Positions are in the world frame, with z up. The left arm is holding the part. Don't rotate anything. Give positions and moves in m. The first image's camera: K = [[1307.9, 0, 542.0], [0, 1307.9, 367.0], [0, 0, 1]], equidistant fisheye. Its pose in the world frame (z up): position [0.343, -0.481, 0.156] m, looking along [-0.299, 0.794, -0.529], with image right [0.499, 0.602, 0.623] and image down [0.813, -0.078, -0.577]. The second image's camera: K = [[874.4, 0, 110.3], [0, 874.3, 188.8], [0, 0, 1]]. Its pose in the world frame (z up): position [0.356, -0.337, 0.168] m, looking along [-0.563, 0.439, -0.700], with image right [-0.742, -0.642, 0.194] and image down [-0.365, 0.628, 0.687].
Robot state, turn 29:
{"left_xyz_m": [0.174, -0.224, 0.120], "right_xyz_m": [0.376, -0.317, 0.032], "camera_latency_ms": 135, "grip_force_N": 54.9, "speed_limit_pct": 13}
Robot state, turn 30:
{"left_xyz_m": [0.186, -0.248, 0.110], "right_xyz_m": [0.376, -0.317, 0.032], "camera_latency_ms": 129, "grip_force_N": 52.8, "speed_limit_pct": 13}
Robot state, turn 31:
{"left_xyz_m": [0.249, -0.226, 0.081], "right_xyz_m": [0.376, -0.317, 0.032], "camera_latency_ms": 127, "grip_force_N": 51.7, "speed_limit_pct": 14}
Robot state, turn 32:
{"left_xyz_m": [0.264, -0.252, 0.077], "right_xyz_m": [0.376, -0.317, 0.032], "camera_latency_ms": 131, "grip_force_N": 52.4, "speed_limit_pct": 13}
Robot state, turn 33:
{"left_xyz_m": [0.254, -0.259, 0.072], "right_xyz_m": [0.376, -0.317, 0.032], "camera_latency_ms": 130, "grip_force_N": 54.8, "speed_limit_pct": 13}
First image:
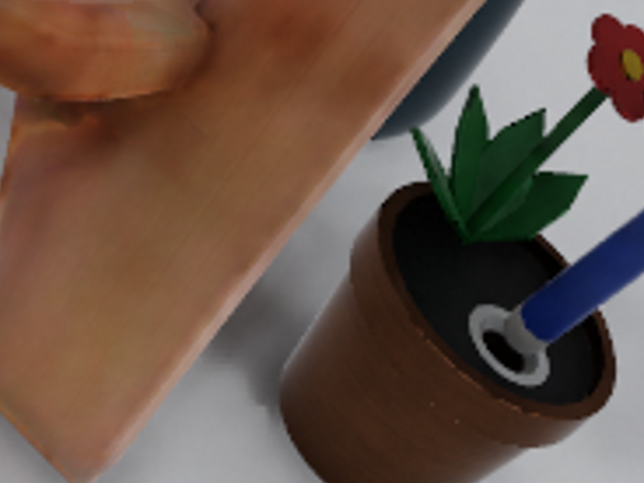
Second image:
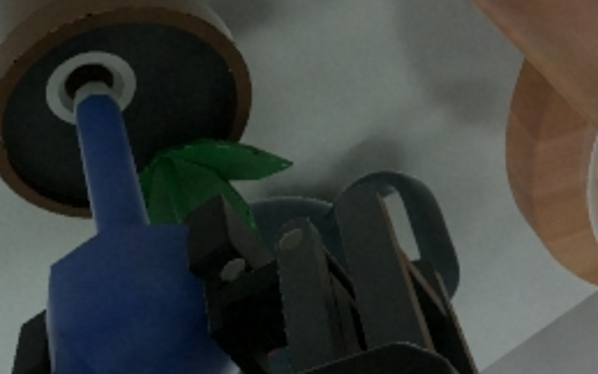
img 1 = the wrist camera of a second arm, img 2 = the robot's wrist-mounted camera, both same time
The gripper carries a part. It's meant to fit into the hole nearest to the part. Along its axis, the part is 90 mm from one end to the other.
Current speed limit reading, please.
13%

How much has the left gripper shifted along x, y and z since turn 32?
[-0.010, -0.007, -0.005]

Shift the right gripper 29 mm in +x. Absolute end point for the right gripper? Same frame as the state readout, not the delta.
[0.405, -0.317, 0.032]
